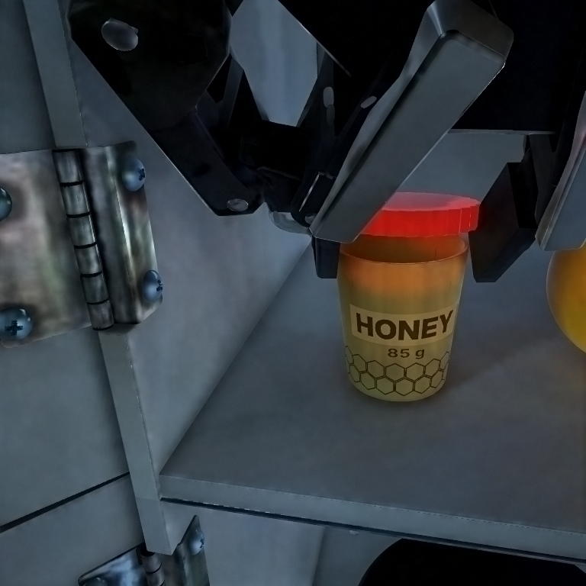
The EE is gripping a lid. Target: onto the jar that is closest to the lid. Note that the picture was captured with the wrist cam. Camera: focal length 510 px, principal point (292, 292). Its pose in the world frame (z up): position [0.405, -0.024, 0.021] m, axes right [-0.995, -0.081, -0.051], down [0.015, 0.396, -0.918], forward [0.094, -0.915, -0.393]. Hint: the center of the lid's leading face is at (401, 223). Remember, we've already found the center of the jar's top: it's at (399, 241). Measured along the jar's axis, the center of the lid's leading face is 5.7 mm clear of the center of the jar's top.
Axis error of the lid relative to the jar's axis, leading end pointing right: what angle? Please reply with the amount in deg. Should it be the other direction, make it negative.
-1
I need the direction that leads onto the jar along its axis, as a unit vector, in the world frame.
[0.00, 0.00, -1.00]
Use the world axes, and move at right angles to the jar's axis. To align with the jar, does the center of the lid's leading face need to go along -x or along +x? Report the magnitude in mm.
+x, 0.6 mm
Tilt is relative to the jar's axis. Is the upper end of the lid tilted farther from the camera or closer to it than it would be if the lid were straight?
farther
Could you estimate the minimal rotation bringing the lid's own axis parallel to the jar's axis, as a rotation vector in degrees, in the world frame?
[-6, 2, 0]
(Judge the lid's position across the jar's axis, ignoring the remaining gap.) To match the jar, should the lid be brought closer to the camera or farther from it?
Closer
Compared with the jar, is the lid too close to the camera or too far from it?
Too far
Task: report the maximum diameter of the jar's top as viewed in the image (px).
136 px
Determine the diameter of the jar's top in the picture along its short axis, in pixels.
41 px
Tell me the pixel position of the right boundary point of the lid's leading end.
(478, 224)
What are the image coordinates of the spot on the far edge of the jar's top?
(400, 223)
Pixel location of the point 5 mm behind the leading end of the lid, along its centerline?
(402, 208)
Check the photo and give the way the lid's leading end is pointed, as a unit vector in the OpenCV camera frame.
[0.01, 0.95, 0.30]
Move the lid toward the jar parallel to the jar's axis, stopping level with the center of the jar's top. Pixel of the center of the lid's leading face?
(400, 239)
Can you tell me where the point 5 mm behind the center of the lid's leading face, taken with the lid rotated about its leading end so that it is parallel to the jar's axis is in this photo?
(401, 208)
